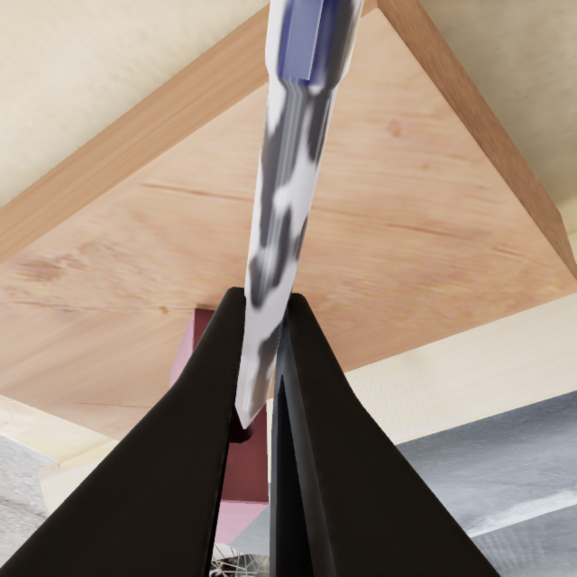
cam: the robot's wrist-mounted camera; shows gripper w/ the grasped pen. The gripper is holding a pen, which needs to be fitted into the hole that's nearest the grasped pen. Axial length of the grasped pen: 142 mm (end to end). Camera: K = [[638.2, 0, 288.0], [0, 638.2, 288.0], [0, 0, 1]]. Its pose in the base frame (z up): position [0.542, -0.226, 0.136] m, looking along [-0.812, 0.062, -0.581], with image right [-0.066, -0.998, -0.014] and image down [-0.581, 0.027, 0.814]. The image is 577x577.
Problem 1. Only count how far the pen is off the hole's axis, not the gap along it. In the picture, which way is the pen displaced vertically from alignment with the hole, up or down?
Down
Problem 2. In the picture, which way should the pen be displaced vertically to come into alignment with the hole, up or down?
Up
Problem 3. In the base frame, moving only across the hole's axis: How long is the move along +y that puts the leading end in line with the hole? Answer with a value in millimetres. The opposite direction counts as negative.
-1.1
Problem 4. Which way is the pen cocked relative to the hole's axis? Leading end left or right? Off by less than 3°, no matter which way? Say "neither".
Right
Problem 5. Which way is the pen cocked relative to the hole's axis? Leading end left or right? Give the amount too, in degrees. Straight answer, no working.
10.5° right
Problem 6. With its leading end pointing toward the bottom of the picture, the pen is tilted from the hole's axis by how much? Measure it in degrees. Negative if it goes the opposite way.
+3.5
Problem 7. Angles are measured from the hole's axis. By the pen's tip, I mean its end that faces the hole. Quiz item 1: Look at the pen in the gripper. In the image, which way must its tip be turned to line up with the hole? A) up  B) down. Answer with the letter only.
A
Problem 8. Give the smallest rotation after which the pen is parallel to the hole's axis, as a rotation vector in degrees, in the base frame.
[-1, -3, -11]
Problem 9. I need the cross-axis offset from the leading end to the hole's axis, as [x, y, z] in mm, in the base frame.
[-0.4, -1.1, -7.2]
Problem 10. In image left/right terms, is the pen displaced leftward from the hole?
Yes
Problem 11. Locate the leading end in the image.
(244, 427)
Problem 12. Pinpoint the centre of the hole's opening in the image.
(235, 424)
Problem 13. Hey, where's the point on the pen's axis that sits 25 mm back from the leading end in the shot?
(253, 373)
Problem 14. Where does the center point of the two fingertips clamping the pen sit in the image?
(263, 313)
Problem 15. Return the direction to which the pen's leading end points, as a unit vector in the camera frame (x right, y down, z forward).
[-0.13, 0.62, 0.77]
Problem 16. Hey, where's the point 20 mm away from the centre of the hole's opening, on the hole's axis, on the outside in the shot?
(256, 392)
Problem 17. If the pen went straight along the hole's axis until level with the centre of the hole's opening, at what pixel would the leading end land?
(229, 449)
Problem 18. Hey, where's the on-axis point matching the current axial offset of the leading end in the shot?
(250, 400)
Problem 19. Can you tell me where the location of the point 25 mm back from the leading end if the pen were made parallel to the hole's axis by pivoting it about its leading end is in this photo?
(275, 382)
